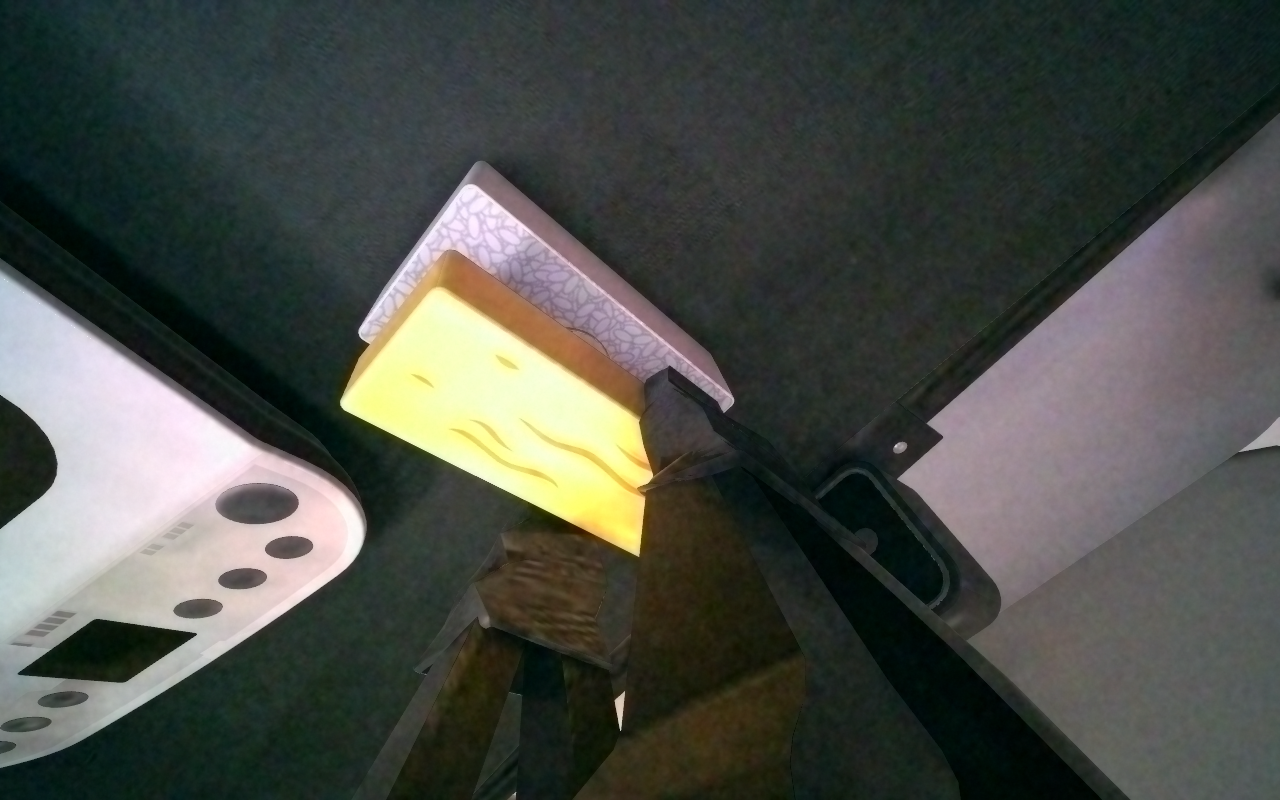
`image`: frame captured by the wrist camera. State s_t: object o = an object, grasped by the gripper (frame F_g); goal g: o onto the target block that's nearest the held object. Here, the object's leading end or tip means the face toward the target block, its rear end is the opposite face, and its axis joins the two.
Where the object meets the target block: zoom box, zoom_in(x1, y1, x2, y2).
zoom_in(170, 60, 870, 760)
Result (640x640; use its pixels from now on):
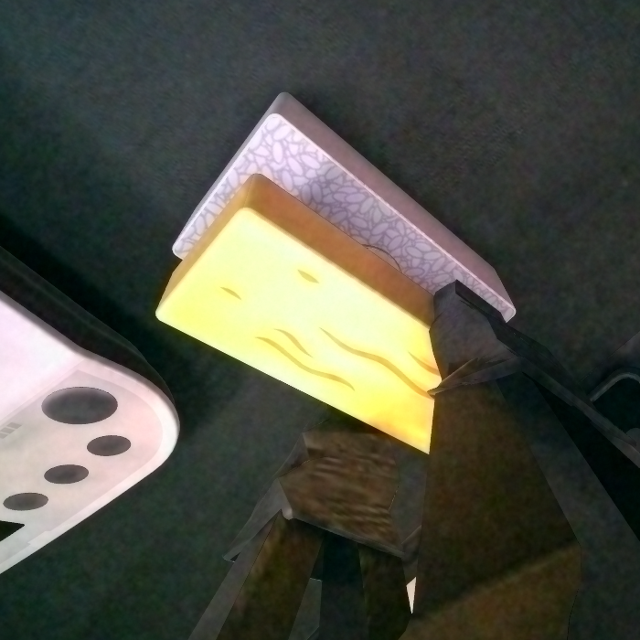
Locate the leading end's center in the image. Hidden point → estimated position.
(396, 339)
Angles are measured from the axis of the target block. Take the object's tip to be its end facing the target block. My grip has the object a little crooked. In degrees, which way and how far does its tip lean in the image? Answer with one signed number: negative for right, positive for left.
-4.5°
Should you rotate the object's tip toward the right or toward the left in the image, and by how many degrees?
Toward the left, 4.5°
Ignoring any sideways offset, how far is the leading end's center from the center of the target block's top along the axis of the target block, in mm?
21.2 mm
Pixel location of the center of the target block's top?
(360, 285)
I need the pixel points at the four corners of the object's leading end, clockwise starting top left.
(256, 165), (568, 388), (480, 443), (170, 274)
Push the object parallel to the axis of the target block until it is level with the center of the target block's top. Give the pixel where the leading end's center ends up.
(387, 283)
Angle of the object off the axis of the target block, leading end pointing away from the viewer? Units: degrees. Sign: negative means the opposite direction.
-8.4
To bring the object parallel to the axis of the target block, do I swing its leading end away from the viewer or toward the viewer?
Away
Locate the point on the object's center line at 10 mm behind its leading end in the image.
(397, 379)
